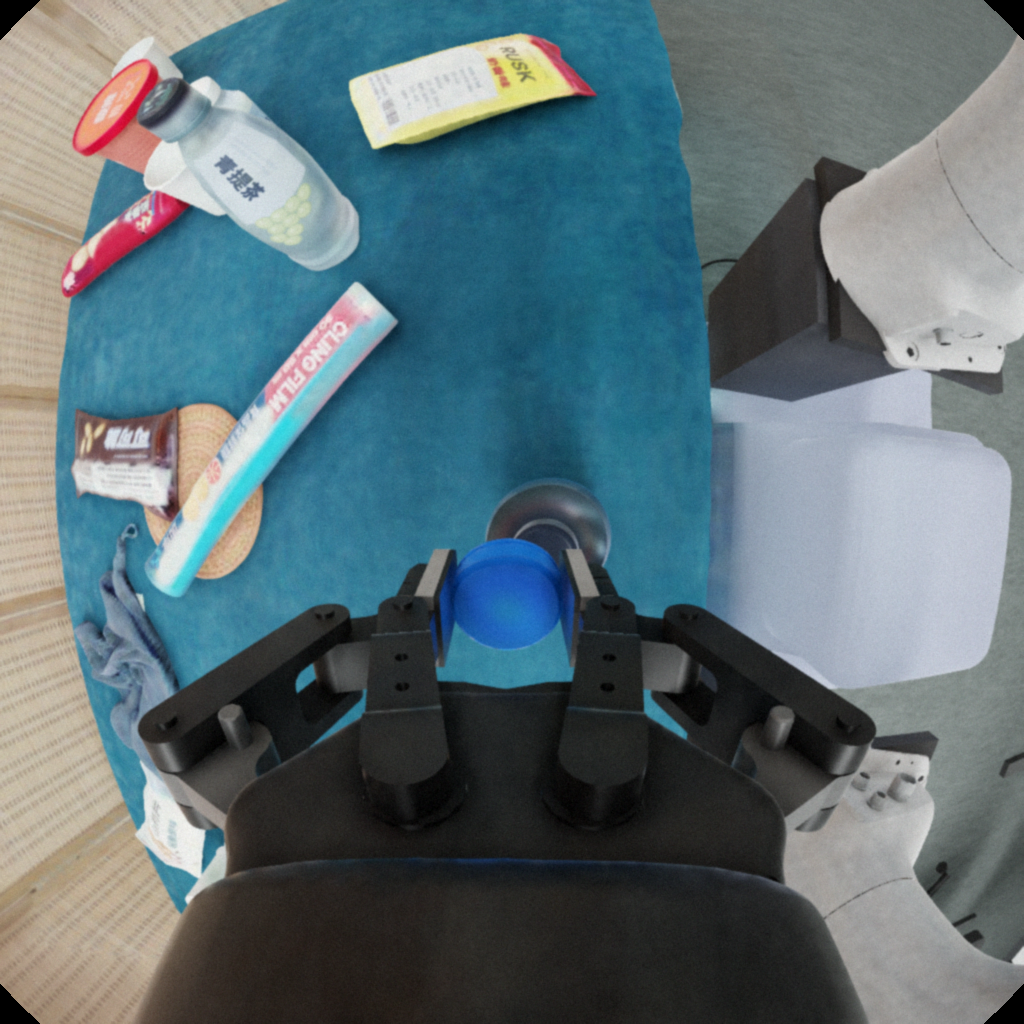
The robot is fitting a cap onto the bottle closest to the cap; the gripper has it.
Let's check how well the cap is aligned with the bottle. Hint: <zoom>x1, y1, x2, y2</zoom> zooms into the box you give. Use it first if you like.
<zoom>430, 500, 610, 680</zoom>
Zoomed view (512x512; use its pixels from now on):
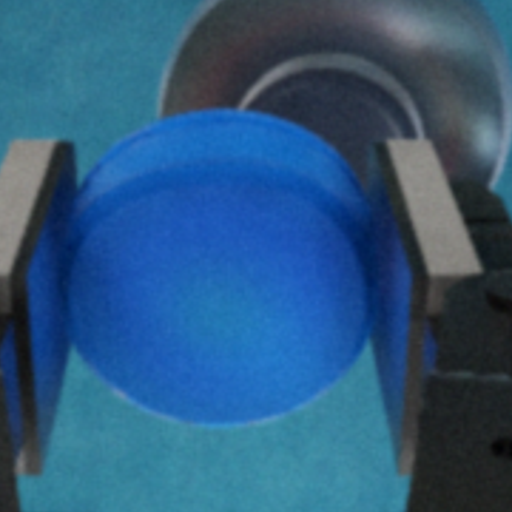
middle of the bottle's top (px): (322, 166)
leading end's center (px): (220, 241)
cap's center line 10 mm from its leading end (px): (220, 283)
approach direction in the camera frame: [0.11, -0.09, 0.99]
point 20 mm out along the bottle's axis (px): (315, 195)
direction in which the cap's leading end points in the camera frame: [-0.01, -0.31, 0.95]
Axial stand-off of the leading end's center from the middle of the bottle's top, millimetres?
Hard to tell when looking along the axis: roughly 29 to 49 mm. A look from the side would help.
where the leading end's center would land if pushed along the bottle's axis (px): (253, 175)
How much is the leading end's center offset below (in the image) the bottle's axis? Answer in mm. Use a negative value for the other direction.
1.5
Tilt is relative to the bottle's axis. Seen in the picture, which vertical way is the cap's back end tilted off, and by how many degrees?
Down, 13°
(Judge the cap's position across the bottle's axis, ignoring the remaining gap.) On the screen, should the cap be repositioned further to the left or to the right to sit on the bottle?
It should be repositioned further to the right.
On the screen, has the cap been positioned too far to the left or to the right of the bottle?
It has been positioned too far to the left.
